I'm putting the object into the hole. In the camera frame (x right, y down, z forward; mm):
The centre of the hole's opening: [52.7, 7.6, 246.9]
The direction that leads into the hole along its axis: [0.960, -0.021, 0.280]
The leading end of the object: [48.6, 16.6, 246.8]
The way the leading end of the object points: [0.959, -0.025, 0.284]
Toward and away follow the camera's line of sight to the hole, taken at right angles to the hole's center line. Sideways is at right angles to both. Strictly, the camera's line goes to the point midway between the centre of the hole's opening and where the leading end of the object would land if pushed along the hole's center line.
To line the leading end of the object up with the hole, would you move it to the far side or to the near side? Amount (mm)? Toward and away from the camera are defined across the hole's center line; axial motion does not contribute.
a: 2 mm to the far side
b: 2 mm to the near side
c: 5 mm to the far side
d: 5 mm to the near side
b

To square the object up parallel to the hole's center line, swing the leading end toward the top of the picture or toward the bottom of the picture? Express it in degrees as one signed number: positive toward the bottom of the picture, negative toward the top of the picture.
0

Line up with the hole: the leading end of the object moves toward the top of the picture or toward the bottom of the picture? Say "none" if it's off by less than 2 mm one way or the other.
Up

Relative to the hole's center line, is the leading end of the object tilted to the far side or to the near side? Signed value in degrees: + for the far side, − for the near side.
0
